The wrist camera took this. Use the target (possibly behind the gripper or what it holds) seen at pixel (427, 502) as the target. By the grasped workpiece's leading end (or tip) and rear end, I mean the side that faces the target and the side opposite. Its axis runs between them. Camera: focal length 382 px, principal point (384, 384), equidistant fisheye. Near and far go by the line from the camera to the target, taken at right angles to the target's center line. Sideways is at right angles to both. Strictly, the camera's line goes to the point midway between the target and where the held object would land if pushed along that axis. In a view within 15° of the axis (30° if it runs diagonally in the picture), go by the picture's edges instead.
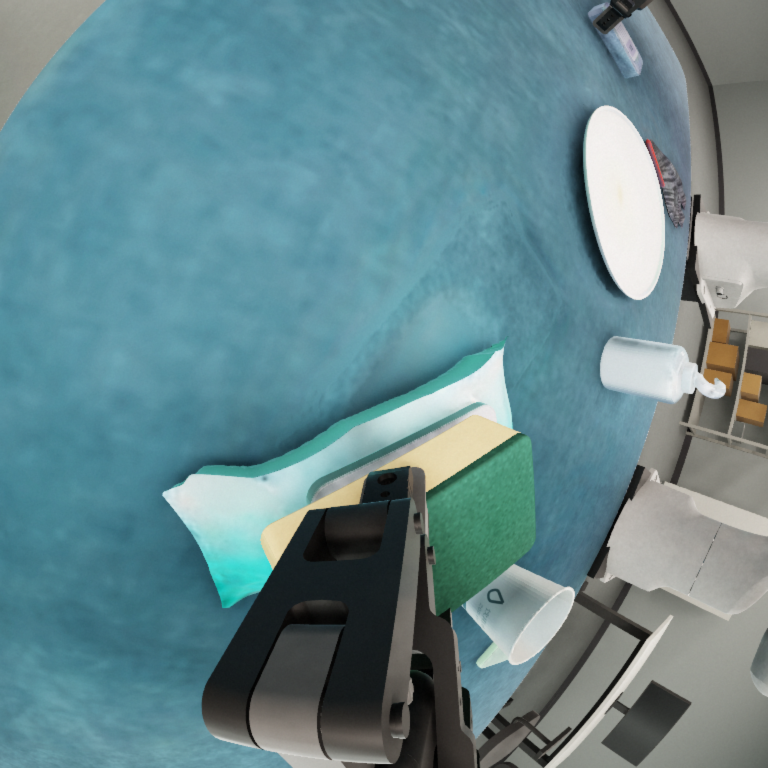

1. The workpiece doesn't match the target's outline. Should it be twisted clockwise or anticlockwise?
clockwise
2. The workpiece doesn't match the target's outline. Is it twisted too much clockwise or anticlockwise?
anticlockwise
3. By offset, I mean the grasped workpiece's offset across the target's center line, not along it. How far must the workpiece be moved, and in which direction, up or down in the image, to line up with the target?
17.4 mm up
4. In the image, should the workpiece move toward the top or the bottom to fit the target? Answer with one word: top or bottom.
top
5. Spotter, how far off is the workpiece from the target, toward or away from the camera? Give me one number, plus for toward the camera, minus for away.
+16.5 mm
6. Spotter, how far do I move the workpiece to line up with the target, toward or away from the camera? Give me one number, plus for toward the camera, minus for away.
-16.5 mm
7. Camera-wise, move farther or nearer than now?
Farther
